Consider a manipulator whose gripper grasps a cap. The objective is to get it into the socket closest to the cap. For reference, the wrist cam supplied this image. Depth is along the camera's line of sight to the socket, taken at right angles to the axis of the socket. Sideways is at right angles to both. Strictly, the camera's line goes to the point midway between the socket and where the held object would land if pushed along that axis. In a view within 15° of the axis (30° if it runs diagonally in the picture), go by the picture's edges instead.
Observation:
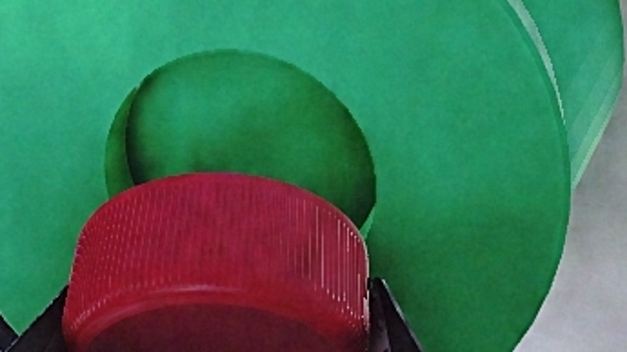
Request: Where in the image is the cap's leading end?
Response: x=223, y=263
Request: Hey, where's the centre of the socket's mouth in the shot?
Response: x=237, y=181
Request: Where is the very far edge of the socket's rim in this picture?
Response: x=183, y=287
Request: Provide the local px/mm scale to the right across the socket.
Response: 8.3
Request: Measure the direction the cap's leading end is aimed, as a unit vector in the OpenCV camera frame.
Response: [-0.01, -0.64, 0.77]
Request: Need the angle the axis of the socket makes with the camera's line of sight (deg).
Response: 30 deg
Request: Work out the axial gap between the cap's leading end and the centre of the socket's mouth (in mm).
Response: 14.4 mm
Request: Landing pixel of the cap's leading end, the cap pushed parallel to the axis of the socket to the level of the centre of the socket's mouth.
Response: x=254, y=199
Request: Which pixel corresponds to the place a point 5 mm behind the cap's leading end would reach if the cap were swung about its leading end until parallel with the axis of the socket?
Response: x=210, y=289
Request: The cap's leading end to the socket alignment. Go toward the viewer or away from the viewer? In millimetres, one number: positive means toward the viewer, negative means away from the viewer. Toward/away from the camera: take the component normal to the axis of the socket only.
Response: 1.1
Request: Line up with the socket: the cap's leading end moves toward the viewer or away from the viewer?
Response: Toward
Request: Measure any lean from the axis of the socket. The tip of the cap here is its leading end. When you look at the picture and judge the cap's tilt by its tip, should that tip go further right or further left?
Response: The tip should go further right.
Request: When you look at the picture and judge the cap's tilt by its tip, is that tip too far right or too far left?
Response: The tip is too far left.
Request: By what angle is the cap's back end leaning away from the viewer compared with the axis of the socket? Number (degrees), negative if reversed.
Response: 20
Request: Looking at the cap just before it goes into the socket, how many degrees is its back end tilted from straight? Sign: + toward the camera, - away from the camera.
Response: -20°
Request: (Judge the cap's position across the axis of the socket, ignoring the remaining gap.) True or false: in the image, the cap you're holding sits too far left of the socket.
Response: False
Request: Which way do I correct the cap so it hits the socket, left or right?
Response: left
